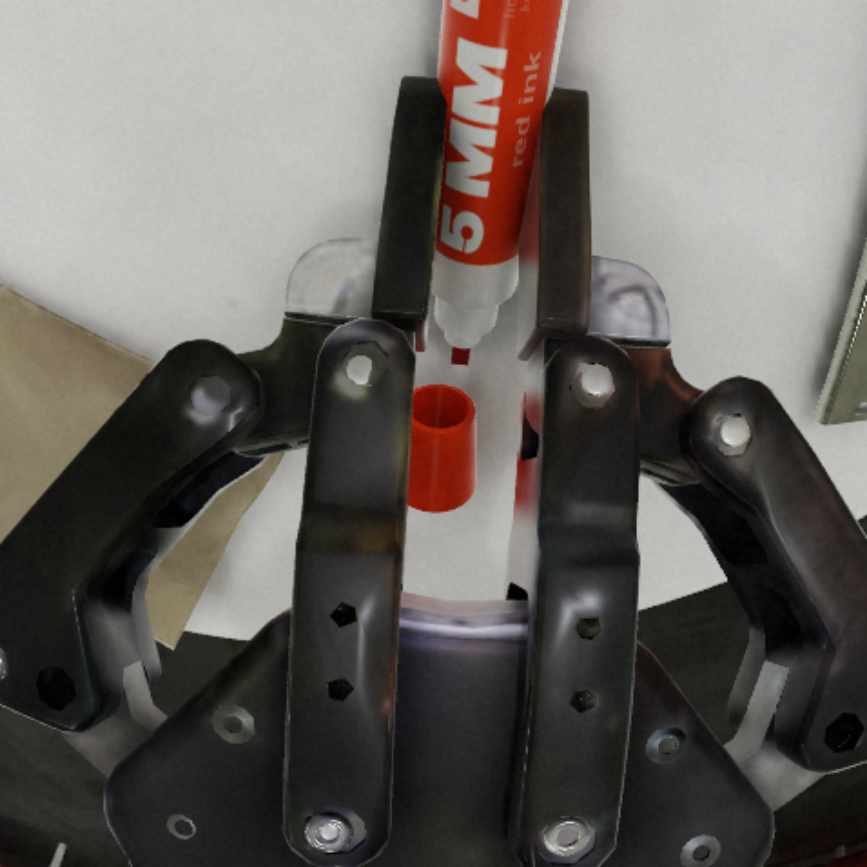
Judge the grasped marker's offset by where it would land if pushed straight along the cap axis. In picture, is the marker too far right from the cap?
Yes
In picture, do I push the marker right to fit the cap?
No
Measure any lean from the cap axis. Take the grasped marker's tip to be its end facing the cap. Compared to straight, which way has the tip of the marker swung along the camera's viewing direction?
Away from the camera
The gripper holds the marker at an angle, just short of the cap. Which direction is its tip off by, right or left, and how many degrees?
Left, 2 degrees
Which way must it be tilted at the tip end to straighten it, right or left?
right
